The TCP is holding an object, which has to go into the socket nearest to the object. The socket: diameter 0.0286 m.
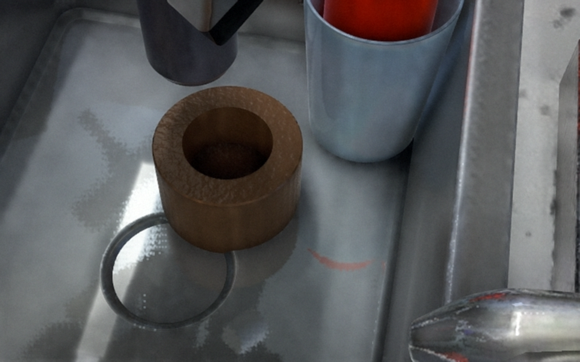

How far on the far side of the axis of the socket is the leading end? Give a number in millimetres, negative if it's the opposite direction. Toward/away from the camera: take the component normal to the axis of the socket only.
18.5
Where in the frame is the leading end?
[193, 56]
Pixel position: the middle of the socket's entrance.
[227, 142]
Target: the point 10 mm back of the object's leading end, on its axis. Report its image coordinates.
[190, 33]
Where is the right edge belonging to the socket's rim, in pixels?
[272, 138]
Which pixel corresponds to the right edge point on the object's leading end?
[233, 53]
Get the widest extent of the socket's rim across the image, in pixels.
91 px
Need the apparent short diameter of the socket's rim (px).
72 px
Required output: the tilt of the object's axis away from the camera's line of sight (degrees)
41 degrees
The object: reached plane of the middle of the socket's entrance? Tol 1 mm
No
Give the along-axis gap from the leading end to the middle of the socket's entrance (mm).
20.2 mm
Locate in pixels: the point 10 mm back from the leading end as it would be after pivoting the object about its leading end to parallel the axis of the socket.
[190, 33]
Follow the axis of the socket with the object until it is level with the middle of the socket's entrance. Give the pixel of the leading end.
[197, 98]
